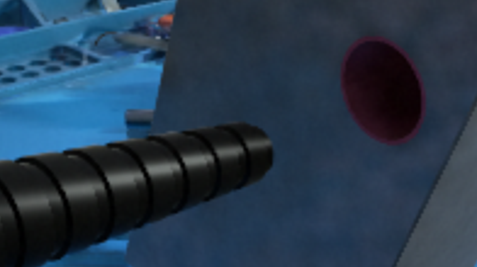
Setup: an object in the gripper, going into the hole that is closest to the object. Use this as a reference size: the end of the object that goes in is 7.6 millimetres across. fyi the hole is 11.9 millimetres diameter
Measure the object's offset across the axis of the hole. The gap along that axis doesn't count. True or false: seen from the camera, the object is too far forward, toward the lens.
False
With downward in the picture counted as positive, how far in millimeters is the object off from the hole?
+0.9 mm
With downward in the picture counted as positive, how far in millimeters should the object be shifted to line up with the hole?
-0.9 mm
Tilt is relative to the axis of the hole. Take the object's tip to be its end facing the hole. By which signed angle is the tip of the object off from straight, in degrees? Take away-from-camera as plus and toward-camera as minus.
+7°
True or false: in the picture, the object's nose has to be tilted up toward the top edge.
True
